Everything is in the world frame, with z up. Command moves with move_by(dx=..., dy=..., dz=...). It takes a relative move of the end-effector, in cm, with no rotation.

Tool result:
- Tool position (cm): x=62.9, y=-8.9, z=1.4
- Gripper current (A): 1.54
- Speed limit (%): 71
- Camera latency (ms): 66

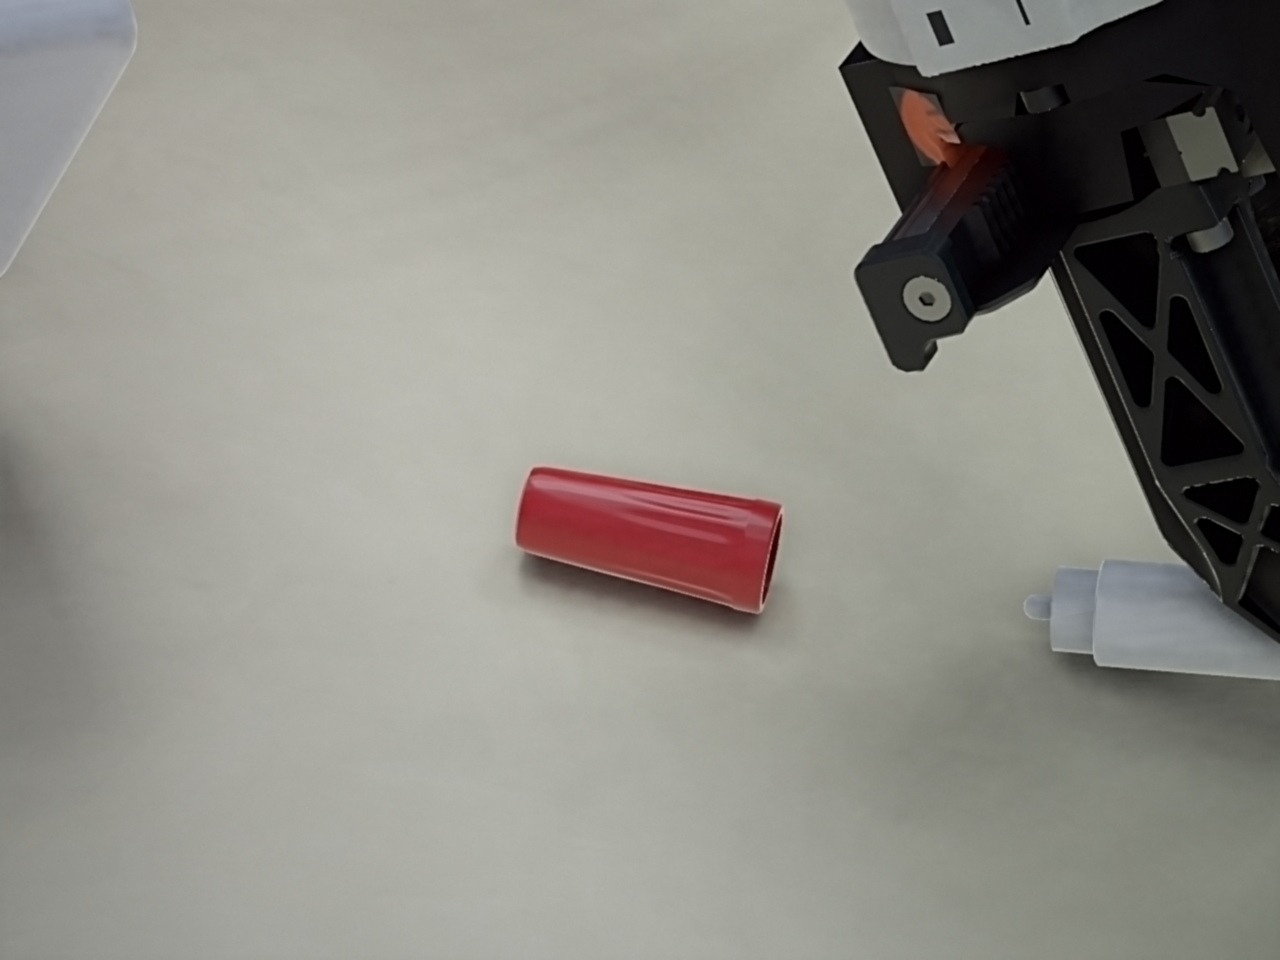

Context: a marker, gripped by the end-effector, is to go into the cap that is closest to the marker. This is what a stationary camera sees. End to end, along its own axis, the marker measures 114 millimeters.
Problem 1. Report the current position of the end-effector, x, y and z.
x=62.9, y=-8.9, z=1.4

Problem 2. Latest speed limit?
71%
